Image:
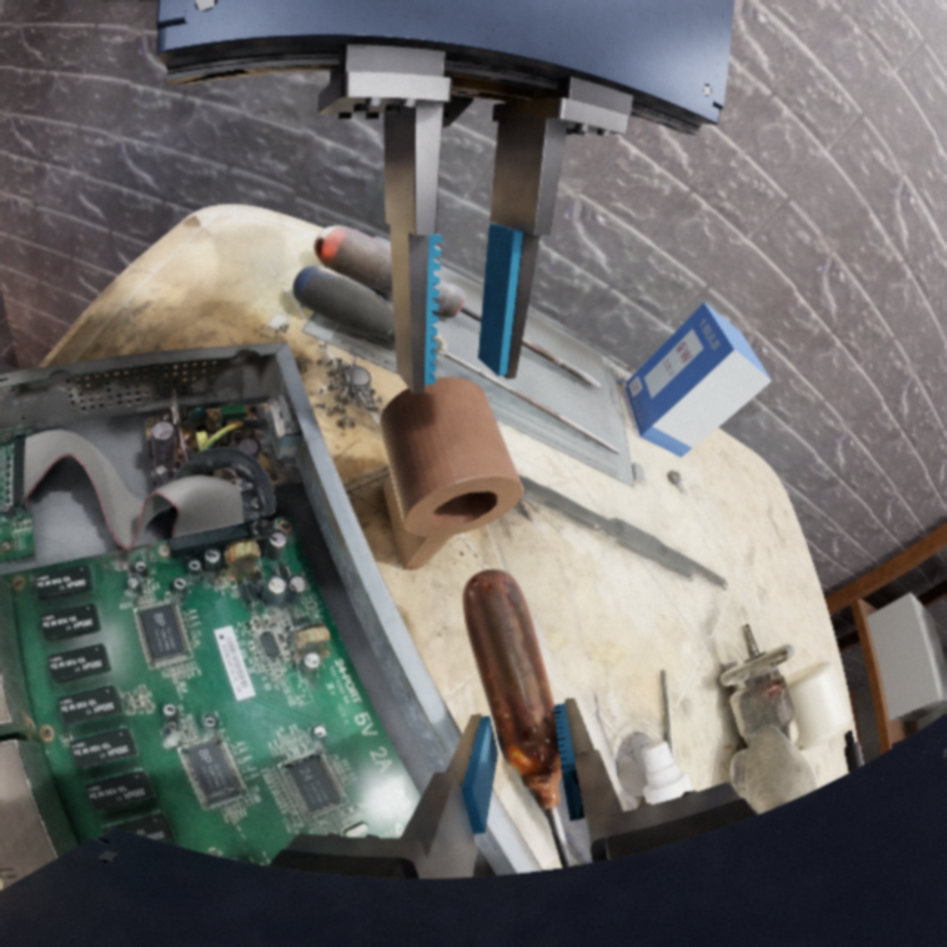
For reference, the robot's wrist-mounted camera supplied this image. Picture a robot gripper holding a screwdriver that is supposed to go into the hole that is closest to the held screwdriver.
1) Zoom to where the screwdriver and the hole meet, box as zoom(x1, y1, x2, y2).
zoom(300, 450, 670, 820)
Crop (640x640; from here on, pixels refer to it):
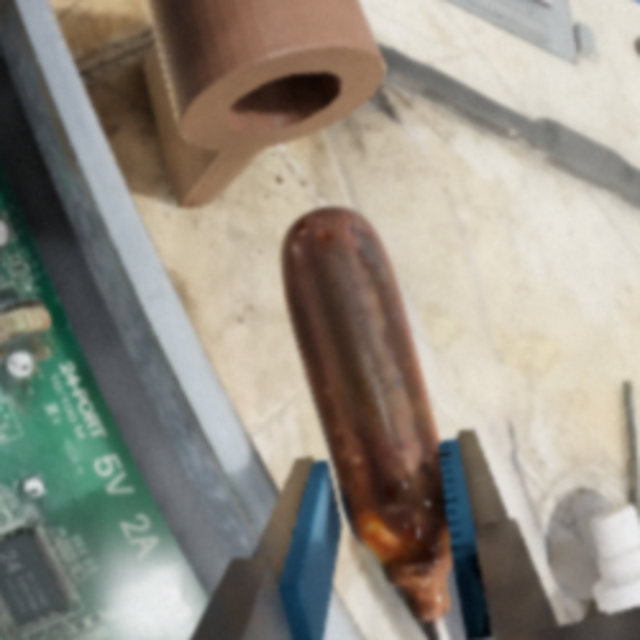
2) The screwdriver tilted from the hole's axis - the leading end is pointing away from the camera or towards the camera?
away
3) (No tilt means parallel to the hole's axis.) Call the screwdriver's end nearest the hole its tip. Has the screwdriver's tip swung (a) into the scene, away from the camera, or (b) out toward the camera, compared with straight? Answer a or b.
a
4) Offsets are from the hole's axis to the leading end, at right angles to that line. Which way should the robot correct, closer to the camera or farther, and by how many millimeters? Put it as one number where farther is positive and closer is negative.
-5.2 mm
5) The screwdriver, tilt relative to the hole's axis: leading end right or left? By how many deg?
right, 3°
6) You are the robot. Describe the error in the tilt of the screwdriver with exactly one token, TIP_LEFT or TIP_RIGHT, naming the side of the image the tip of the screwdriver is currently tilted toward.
TIP_RIGHT
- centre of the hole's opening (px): [284, 103]
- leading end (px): [319, 217]
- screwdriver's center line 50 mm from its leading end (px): [377, 425]
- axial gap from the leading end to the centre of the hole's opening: 27.2 mm
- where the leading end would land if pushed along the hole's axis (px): [285, 112]
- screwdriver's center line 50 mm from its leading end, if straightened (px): [390, 426]
